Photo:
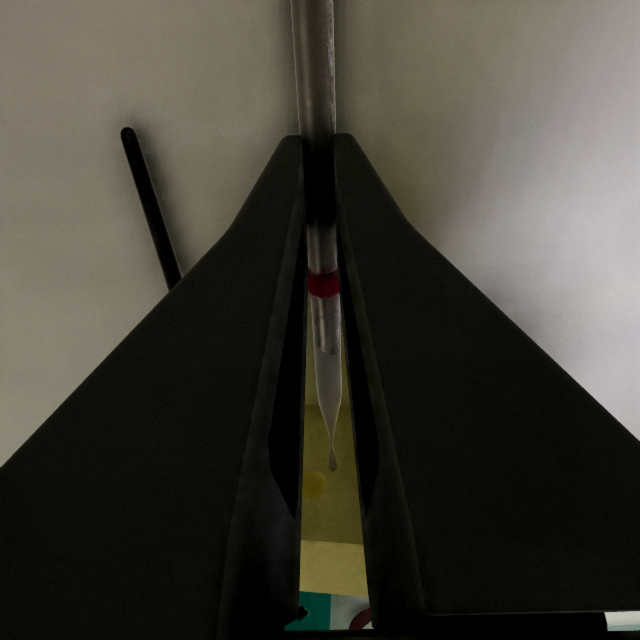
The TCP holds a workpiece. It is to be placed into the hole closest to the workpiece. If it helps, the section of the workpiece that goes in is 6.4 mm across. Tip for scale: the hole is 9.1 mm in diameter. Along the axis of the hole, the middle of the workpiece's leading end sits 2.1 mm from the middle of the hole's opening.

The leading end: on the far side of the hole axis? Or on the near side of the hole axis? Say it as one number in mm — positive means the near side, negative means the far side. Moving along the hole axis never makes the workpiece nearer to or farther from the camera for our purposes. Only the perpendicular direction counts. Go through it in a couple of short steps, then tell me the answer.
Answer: Leading end at (332, 471), hole at (311, 483)
Gap along the axis ≈ 2.1 mm
Pushed straight in, it lands at (333, 474)
Its miss has a component of 8.0 px to the far side
Scale that way ≈ 3.12 px/mm
Offset = 8.0 / 3.12 = 2.6 mm
Final answer: -2.6
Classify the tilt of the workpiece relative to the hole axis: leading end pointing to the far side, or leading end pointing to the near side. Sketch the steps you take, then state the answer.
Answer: Leading end at (332, 471)
50 mm back along its center line: (327, 348)
If it were straight, that would be at (329, 367)
The difference has a component of 19.8 px to the far side
At about 3.33 px/mm, that's 19.8 / 3.33 = 5.9 mm
Its back end leans asin(5.9 / 50) = 7° that way, so its leading end points to the near side
Final answer: near side
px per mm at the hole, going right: 3.4
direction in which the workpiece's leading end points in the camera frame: [0.04, 0.77, 0.64]
